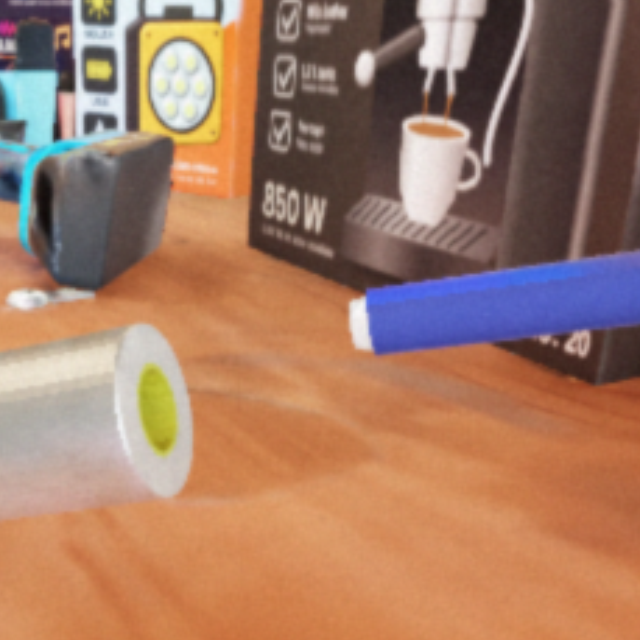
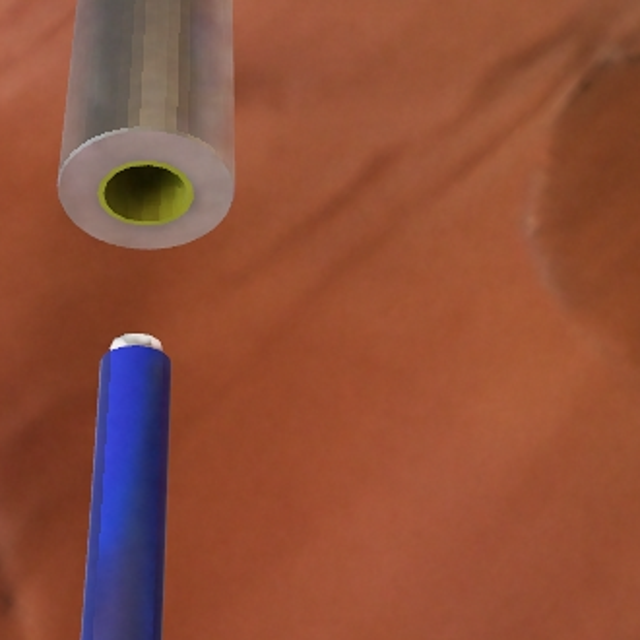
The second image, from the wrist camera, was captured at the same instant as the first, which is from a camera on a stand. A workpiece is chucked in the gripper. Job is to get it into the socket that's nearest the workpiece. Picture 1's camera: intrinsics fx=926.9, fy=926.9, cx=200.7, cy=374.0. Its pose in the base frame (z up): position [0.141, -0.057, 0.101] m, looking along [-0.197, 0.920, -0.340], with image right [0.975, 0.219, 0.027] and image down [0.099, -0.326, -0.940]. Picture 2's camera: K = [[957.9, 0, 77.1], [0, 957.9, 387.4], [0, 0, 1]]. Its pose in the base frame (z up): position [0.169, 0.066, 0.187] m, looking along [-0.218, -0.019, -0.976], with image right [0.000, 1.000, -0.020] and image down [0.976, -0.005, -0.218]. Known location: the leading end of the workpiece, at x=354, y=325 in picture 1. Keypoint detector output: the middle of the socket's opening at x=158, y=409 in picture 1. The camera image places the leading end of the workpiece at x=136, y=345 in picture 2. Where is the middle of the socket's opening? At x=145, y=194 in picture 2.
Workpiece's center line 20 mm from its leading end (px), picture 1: x=500, y=306
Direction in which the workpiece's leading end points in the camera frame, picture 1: [-0.93, 0.11, 0.34]
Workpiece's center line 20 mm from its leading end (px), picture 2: x=128, y=486
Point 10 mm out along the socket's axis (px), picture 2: x=143, y=244
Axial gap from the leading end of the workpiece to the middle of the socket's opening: 33.2 mm
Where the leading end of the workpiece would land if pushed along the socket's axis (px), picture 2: x=145, y=160
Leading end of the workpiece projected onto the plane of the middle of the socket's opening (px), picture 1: x=143, y=365
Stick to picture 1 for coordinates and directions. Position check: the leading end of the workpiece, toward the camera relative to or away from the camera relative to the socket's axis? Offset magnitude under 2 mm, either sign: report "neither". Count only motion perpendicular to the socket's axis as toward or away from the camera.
Toward
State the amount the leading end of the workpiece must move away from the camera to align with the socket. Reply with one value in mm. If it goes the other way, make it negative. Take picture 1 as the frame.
2.5
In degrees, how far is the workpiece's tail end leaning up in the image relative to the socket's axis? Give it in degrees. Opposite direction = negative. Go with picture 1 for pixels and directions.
-3
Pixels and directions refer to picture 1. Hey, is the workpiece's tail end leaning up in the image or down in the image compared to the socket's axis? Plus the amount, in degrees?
3° down
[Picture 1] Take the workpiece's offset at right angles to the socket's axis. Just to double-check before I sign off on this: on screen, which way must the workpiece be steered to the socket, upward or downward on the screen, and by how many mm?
Downward, 7.3 mm
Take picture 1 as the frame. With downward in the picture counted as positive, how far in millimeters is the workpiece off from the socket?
-7.3 mm
